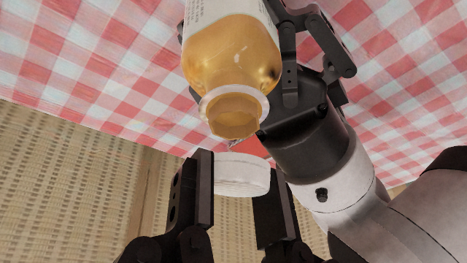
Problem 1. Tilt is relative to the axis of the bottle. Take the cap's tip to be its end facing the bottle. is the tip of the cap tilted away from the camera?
no
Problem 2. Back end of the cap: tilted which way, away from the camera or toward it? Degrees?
Away from the camera, 10°
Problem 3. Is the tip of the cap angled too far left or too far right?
Too far right
